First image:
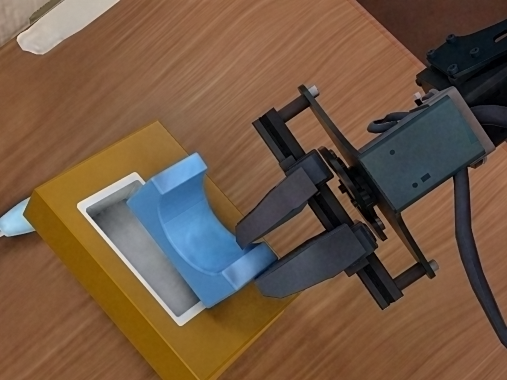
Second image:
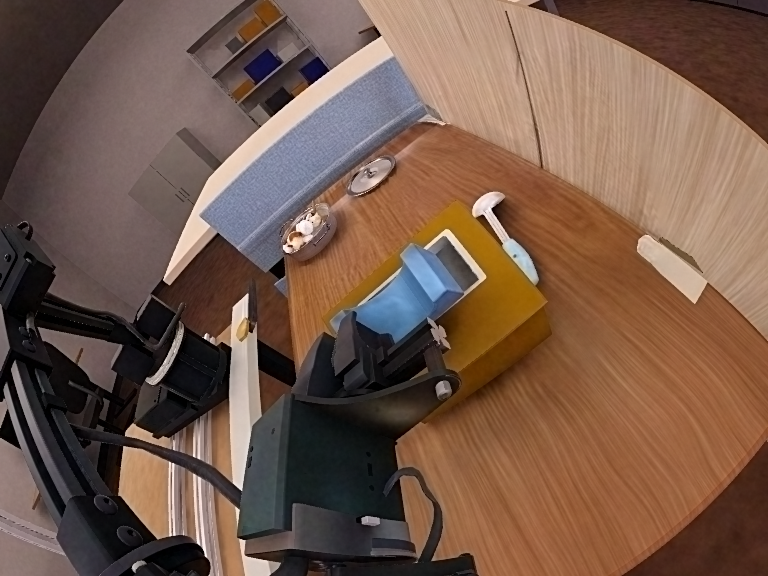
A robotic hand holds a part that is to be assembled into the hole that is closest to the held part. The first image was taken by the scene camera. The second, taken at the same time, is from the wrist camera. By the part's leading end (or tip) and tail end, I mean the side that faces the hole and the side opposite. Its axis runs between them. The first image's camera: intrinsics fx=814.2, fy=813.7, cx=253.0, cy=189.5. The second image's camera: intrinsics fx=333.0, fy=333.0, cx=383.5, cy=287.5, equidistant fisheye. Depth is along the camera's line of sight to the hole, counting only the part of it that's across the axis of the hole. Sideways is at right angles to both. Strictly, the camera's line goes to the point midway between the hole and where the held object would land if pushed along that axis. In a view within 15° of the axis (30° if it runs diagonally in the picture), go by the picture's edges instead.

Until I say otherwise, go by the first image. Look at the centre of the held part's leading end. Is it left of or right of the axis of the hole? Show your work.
Leading end at [187, 241], hole at [156, 245]
Gap along the axis ≈ 11.9 mm
Pushed straight in, it lands at [178, 252]
Its miss has a component of 21.3 px right
Scale that way ≈ 2.09 px/mm
Offset = 21.3 / 2.09 = 10.2 mm
Answer: right
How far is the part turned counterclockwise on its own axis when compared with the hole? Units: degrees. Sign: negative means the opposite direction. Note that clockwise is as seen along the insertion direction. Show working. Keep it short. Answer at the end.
Across its leading end, its midline runs from [147, 188] to [228, 294]
Matched to the hole, that would run from [147, 188] to [228, 294]
So it's rolled about 0°
Answer: 0
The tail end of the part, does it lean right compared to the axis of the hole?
yes
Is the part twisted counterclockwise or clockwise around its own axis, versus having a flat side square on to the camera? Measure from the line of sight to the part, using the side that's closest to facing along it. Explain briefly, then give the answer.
Across its leading end, its midline runs from [147, 188] to [228, 294]
Square to the camera, that would run from [144, 190] to [230, 292]
So it's rolled about 3° clockwise
Answer: clockwise
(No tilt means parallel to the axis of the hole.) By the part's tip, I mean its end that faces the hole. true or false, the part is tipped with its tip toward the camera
false
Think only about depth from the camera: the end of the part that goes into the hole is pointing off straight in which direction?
Away from the camera
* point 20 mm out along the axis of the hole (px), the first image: [171, 226]
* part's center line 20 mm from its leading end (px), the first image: [206, 225]
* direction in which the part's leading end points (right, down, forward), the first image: [-0.49, 0.41, 0.77]
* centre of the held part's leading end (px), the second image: [408, 309]
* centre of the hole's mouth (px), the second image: [419, 292]
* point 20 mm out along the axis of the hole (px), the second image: [409, 288]
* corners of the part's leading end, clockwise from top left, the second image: [357, 322], [434, 252], [467, 292], [384, 361]
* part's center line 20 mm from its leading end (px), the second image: [394, 308]
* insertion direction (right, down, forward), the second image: [0.35, 0.12, 0.93]
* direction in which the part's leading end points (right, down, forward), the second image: [0.44, 0.07, 0.89]
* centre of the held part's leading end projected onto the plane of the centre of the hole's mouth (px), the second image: [414, 310]
